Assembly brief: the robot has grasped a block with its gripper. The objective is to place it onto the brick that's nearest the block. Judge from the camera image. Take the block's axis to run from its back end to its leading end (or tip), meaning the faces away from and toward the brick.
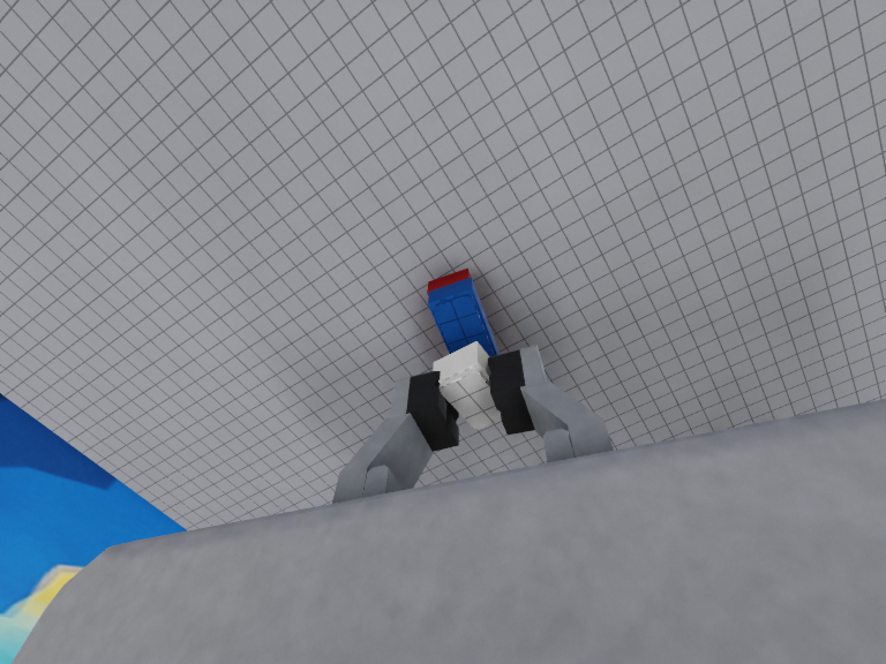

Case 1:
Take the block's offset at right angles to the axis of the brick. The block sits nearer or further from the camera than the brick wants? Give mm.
Nearer, 3.2 mm.
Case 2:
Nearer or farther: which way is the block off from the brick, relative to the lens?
Nearer
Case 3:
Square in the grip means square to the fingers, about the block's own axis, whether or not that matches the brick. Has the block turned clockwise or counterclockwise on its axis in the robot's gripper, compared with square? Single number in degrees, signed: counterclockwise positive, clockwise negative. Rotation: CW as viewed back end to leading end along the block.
14
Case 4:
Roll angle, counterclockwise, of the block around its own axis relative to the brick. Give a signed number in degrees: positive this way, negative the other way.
13
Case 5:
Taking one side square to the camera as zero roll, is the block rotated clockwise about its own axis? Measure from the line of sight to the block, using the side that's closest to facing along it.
No
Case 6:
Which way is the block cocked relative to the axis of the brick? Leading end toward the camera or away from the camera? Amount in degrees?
Toward, 8 deg
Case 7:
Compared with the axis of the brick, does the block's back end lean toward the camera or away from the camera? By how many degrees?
Away, 8 deg
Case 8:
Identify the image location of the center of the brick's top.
[473, 357]
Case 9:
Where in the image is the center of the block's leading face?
[475, 376]
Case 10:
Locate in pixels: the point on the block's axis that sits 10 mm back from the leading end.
[476, 399]
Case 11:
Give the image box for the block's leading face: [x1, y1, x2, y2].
[432, 340, 515, 407]
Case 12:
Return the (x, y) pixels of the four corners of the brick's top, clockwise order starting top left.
[430, 307], [470, 294], [511, 401], [475, 411]
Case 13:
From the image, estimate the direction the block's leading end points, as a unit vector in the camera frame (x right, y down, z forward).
[0.03, -0.61, 0.79]
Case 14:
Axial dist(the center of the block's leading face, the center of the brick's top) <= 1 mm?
No
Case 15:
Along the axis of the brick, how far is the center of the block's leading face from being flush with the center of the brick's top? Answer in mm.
16.0 mm
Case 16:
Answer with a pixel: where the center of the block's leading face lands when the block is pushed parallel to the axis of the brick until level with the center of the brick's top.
[473, 349]
